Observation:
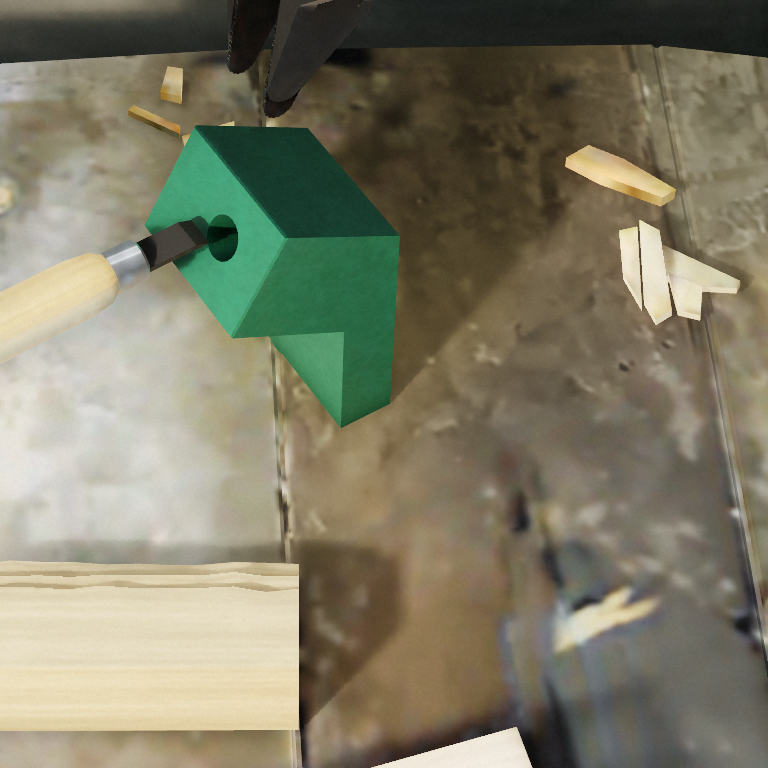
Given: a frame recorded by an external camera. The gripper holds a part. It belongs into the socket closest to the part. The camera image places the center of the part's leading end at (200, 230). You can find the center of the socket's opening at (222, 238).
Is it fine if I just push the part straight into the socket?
No. Tilt the part's rear end 24 degrees up in the image and 21 degrees towards the camera, pivoting on its leading end. Shift the part 1.6 mm down in the image and 2.0 mm towards the camera. Then guide it straight in.
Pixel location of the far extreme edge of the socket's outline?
(206, 238)
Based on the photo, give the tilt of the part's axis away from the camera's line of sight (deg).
72 degrees
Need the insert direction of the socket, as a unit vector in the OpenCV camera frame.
[0.71, -0.06, 0.70]
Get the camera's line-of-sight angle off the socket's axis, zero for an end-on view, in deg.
49 degrees
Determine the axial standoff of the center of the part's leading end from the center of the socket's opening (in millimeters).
3.9 mm
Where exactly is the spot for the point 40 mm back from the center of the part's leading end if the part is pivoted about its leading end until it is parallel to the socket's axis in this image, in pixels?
(33, 233)
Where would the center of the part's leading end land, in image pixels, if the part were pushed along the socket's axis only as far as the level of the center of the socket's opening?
(215, 230)
